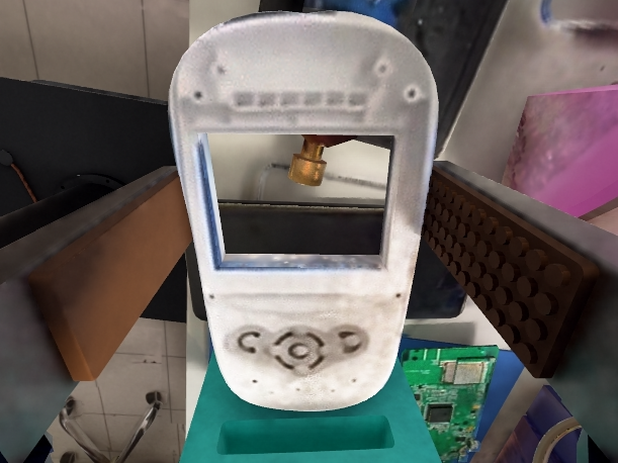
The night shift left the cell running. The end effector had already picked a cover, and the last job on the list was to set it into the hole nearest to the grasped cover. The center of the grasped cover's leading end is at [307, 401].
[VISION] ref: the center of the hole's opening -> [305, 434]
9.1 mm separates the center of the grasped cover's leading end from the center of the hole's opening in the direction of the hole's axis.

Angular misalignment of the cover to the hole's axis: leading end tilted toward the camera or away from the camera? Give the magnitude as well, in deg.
1° away
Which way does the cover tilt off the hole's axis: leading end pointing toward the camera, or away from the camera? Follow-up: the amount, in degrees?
1° away
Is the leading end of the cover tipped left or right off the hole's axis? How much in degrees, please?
0°
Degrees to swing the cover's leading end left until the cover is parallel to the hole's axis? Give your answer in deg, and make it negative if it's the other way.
0
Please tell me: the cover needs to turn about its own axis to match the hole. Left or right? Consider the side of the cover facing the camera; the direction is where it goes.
right
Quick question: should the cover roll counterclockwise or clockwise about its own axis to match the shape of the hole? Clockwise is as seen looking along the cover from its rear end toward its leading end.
counterclockwise
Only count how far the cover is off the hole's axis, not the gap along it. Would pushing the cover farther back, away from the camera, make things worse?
Yes
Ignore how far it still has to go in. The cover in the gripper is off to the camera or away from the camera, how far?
Away from the camera, 6.7 mm.
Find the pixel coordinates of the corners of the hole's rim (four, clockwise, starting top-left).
[222, 421], [386, 414], [396, 448], [214, 455]
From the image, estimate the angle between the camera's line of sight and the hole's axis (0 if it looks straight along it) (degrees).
33
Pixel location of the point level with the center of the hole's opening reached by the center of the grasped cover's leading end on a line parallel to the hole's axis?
[307, 417]
